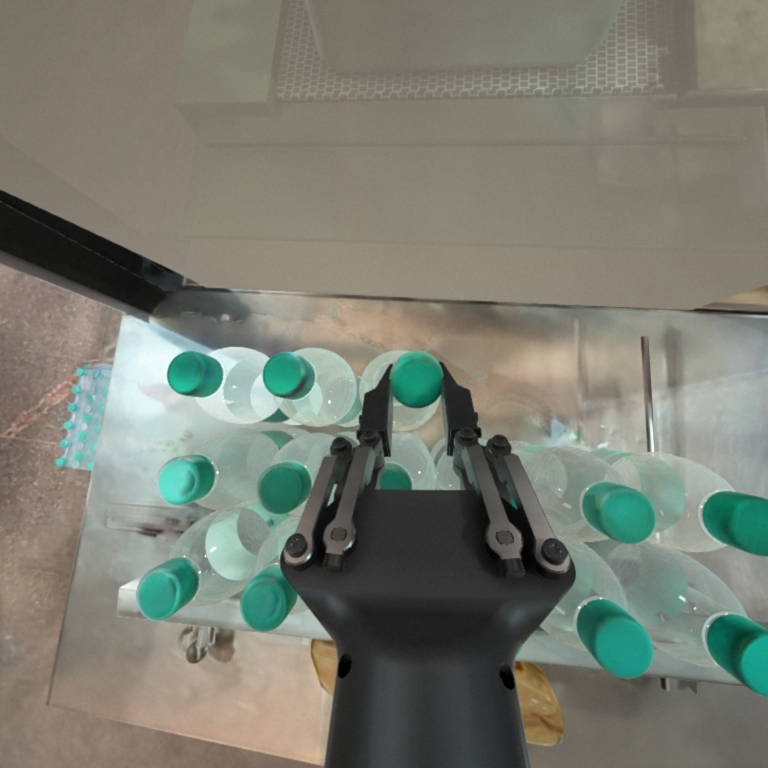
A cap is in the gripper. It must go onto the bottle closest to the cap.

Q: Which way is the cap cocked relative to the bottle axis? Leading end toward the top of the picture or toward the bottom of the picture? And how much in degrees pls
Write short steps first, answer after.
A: Leading end at (416, 375)
10 mm back along its center line: (416, 380)
If it were straight, that would be at (416, 373)
The difference has a component of 6.7 px toward the bottom of the picture
At about 1.73 px/mm, that's 6.7 / 1.73 = 3.9 mm
Its rear end leans asin(3.9 / 10) = 23° that way, so its leading end points toward the top of the picture
Answer: 23° up
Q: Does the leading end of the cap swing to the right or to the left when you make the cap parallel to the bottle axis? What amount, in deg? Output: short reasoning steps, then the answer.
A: Leading end at (416, 375)
10 mm back along its center line: (416, 380)
If it were straight, that would be at (416, 373)
The difference has a component of 0.1 px to the left
At about 1.76 px/mm, that's 0.1 / 1.76 = 0.1 mm
Its rear end leans asin(0.1 / 10) = 1° that way, so its leading end points to the right
Answer: 1° left
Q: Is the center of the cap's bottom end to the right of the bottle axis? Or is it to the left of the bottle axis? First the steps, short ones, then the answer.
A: Leading end at (416, 375), bottle at (394, 378)
Gap along the axis ≈ 8.7 mm
Pushed straight on, it lands at (416, 378)
Its miss has a component of 21.6 px to the right
Scale that way ≈ 1.59 px/mm
Offset = 21.6 / 1.59 = 13.6 mm
Answer: right
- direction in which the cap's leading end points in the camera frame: [0.10, -0.26, 0.96]
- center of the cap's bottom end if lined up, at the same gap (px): (393, 376)
